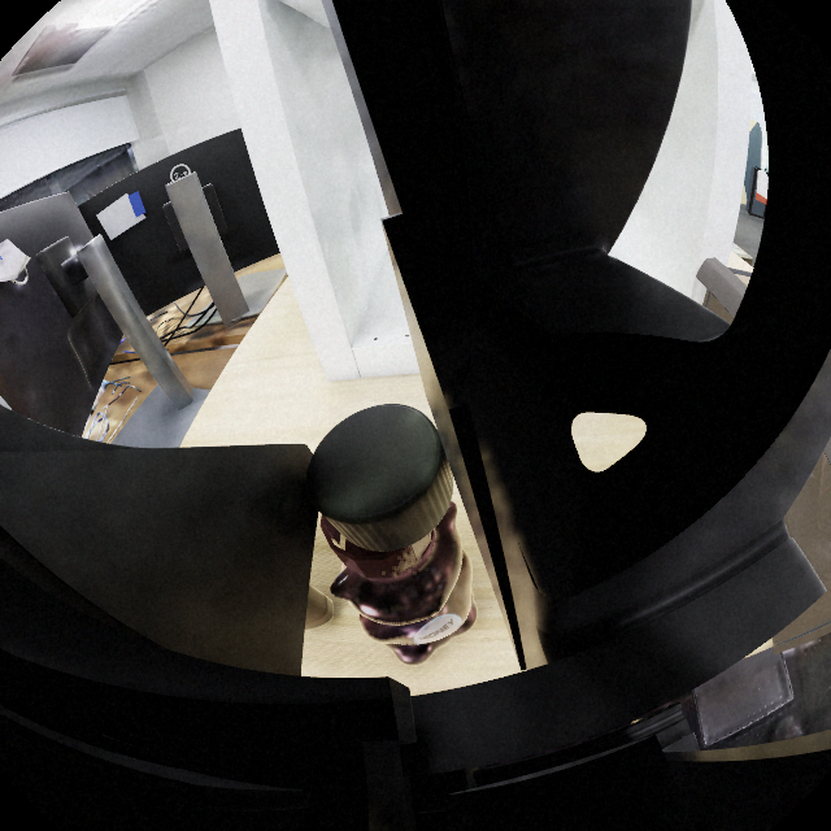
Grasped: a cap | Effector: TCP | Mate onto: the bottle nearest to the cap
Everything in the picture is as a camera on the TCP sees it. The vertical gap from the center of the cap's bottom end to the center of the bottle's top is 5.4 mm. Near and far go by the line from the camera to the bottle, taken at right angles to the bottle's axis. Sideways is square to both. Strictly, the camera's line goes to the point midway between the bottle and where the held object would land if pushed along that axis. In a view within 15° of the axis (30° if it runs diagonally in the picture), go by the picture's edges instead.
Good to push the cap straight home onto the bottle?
Not yet. Swing the cap's upper end 8 deg right and 3 deg away from the camera, pivoting on its leading end. Shift the cap 7.8 mm left. Then slide it straight on.
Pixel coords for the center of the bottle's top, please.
x=371, y=510
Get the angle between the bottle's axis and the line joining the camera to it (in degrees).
33
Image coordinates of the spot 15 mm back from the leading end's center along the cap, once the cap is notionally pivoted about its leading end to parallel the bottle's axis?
x=379, y=460
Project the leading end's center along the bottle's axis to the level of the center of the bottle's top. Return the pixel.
x=394, y=499
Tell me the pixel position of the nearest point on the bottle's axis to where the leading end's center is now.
x=367, y=501
